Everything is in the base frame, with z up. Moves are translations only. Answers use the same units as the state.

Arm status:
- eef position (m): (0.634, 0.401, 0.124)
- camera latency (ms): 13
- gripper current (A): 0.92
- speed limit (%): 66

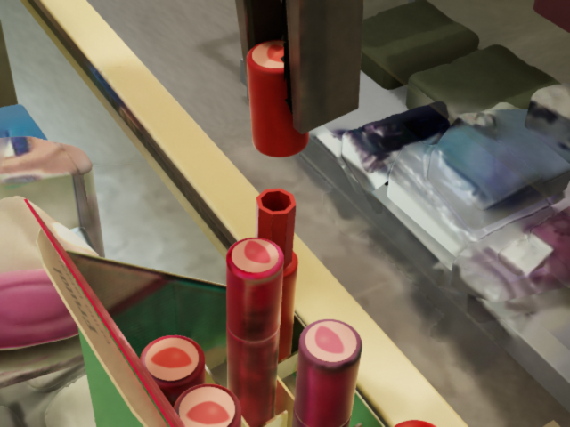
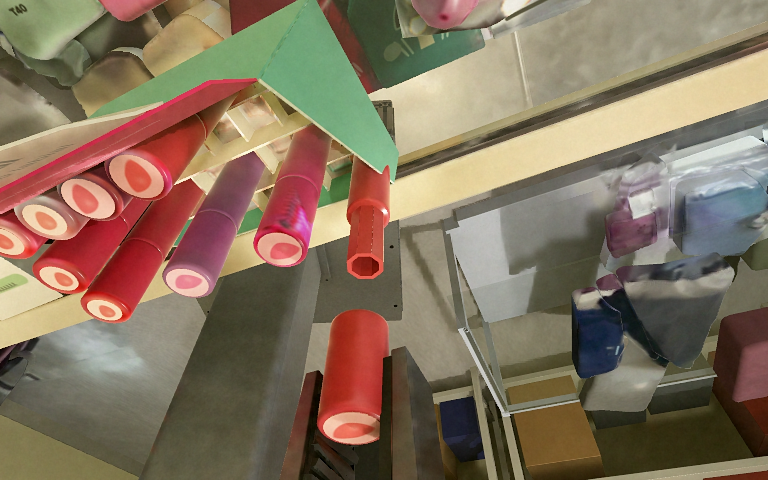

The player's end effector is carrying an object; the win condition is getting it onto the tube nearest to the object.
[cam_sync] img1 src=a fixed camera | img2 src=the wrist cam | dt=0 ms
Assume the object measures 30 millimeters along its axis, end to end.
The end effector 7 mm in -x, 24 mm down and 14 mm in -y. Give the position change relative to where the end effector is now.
(-0.007, -0.014, -0.024)
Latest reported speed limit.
66%
